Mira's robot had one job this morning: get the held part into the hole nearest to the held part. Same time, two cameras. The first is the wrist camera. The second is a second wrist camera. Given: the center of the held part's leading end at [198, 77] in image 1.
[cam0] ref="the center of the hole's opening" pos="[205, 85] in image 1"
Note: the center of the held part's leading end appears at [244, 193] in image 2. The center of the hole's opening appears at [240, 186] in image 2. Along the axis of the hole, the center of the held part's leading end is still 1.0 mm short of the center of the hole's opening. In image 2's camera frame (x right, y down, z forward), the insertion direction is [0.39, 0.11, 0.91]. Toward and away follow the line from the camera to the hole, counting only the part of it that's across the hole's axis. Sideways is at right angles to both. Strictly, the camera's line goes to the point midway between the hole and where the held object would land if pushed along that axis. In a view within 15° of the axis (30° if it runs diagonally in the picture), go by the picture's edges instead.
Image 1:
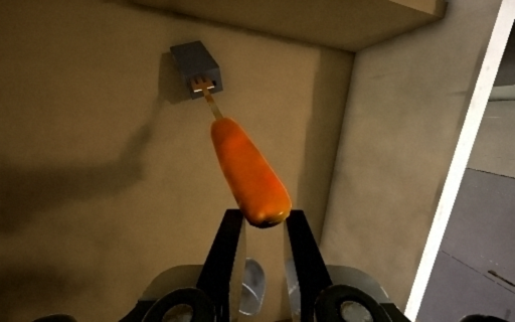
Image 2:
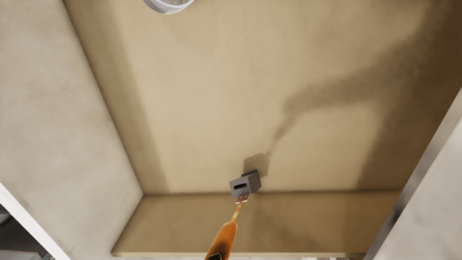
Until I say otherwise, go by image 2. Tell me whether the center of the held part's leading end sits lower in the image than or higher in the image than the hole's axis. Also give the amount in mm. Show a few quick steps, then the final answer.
Leading end at [244, 193], hole at [240, 186]
Gap along the axis ≈ 1.0 mm
Pushed straight in, it lands at [245, 193]
Its miss has a component of 8.5 px toward the bottom of the picture
Scale that way ≈ 0.74 px/mm
Offset = 8.5 / 0.74 = 11.5 mm
=> lower, 11.5 mm
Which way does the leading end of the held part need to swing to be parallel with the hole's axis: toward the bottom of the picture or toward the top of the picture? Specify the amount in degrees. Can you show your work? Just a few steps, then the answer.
Leading end at [244, 193]
50 mm back along its center line: [237, 211]
If it were straight, that would be at [231, 202]
The difference has a component of 11.0 px toward the bottom of the picture
At about 0.93 px/mm, that's 11.0 / 0.93 = 11.8 mm
Its back end leans asin(11.8 / 50) = 14° that way, so its leading end points toward the top of the picture
=> down, 14 degrees
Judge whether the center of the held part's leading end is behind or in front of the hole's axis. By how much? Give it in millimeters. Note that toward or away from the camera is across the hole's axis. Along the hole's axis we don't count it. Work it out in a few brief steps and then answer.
Image 2: leading end at [244, 193], hole at [240, 186]
Image 1: leading end at [198, 77], hole at [205, 85]
Let g be the gap along the axis, d the offset away from image 2's camera, and s the offset downward in image 2
s ≈ 11.5 mm
In image 2 it looks -1.8 mm out along the axis: 0.39 g + 0.92 d - 0.05 s = -1.8
In image 1 it looks -8.8 mm out along the axis: 0.57 g + 0.02 d - 0.82 s = -8.8
Solving: g = 1.2 mm, d = -1.8 mm
=> in front, 1.8 mm
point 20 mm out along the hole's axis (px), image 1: [213, 98]
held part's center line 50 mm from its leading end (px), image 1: [211, 100]
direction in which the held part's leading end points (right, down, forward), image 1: [-0.38, -0.60, 0.70]
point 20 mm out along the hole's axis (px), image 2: [234, 189]
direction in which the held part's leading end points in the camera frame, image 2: [0.26, -0.08, 0.96]
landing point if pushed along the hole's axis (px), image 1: [197, 76]
